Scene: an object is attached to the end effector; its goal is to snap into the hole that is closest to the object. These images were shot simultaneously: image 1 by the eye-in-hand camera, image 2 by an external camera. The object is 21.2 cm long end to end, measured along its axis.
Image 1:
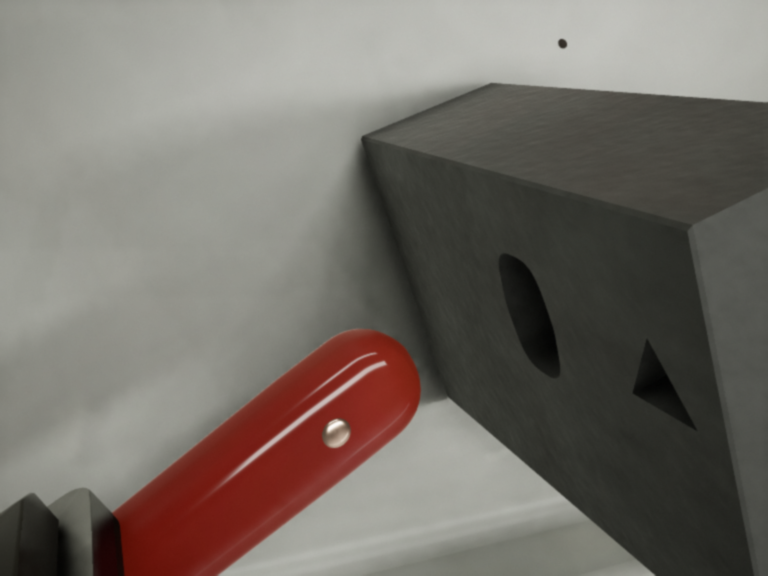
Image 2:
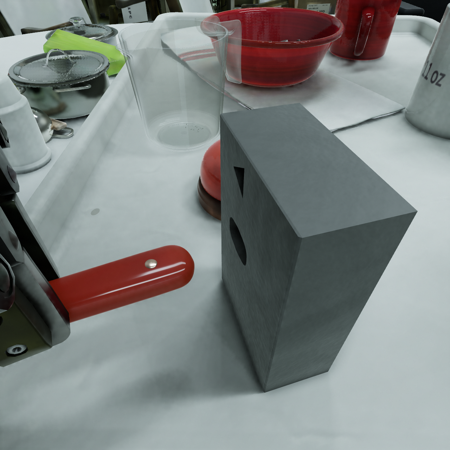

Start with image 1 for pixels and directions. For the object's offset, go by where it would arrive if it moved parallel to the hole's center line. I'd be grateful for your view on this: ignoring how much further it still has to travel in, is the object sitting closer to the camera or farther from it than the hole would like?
farther
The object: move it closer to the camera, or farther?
Closer
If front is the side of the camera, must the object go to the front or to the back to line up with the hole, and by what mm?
To the front, 5.2 mm.
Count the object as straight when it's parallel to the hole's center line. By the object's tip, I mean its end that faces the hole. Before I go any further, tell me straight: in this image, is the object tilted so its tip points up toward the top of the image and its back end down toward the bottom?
Yes
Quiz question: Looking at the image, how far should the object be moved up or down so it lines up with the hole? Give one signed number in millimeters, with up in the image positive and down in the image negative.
-3.2 mm
